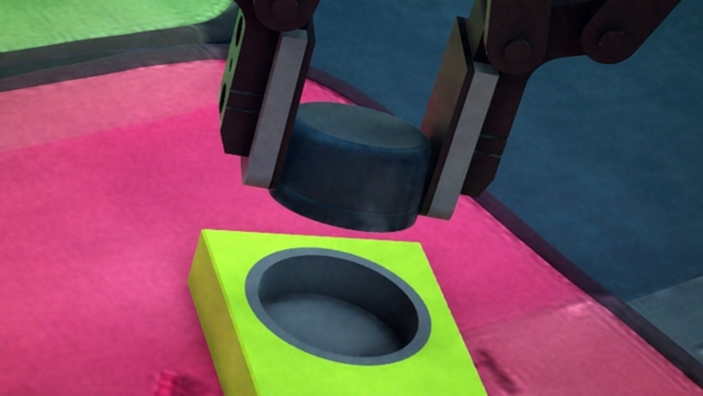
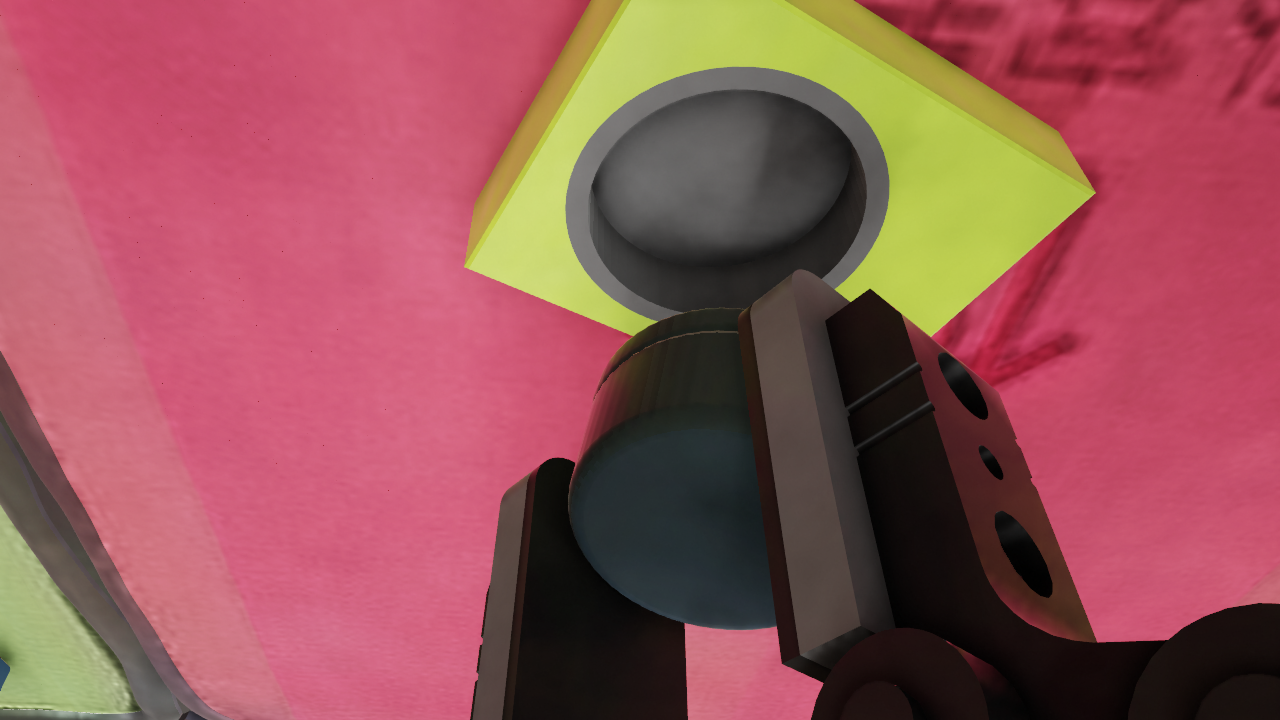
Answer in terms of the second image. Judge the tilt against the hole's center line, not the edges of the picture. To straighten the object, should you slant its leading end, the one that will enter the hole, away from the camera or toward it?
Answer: toward

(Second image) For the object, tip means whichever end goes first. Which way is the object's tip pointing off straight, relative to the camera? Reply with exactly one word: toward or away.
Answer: away

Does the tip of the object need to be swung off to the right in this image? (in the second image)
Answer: No.

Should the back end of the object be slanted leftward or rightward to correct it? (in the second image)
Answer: It should be slanted rightward.

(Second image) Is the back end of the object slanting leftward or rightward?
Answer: It slants leftward.

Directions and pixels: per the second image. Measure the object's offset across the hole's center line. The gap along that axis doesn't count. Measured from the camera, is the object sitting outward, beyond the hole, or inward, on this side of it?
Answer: Outward

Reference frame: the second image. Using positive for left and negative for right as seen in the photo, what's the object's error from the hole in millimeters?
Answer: +2.6 mm
